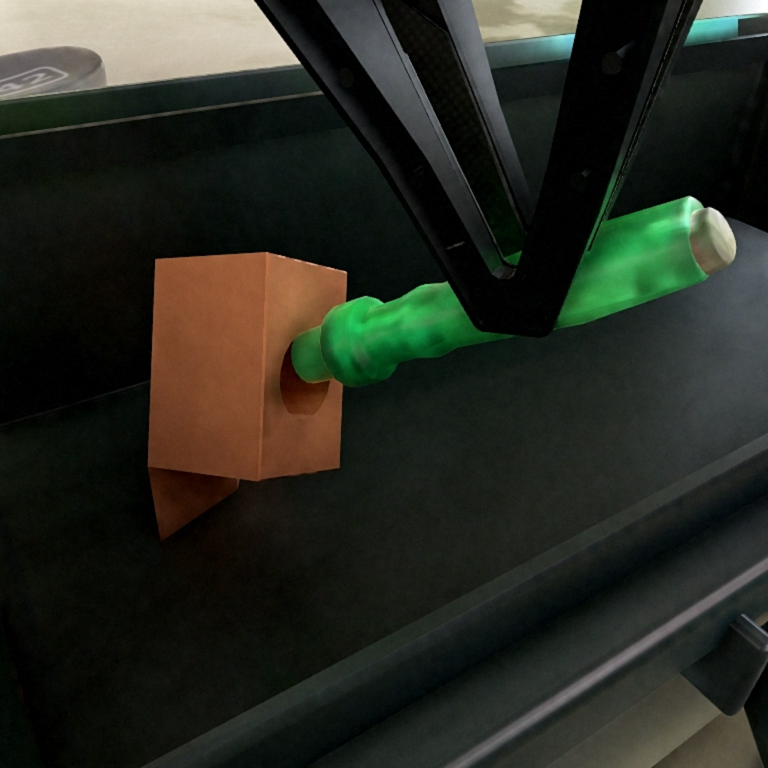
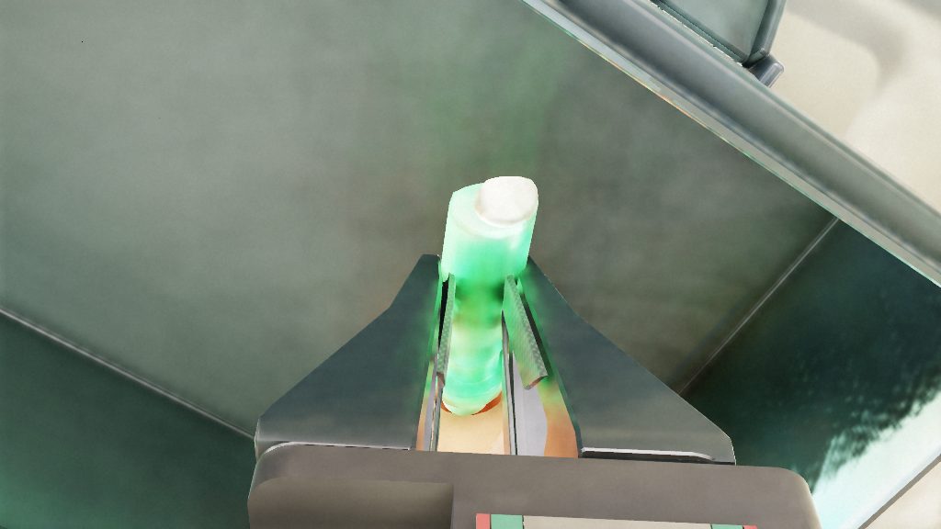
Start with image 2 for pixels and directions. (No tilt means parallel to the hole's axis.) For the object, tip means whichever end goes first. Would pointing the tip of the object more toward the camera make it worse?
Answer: No
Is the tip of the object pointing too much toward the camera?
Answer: No
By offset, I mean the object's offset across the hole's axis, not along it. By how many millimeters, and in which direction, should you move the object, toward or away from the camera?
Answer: 4.4 mm away from the camera
